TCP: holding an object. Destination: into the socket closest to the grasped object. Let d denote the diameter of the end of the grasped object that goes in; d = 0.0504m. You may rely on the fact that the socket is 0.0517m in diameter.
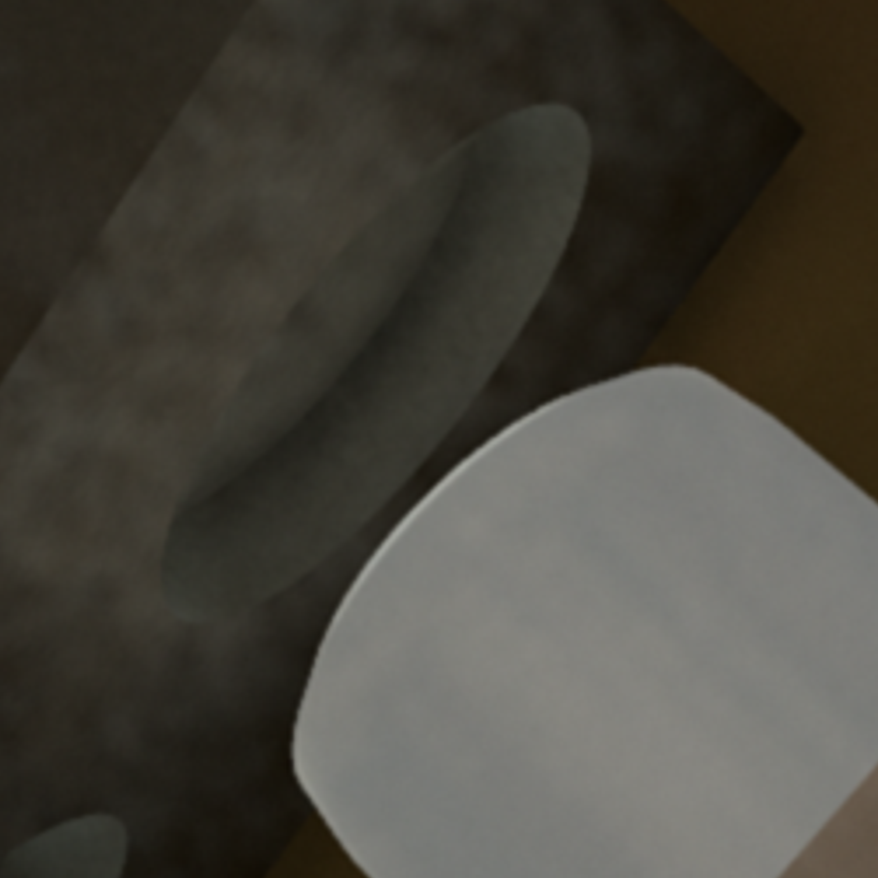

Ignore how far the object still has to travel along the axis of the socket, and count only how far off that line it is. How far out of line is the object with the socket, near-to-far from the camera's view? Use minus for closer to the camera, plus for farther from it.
+9.8 mm

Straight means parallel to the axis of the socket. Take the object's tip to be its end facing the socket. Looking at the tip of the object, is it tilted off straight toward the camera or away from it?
Away

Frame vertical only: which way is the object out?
Toward the bottom

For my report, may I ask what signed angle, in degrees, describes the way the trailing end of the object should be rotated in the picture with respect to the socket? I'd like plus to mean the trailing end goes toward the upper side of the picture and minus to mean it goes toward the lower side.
+5°

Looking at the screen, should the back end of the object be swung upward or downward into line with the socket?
upward
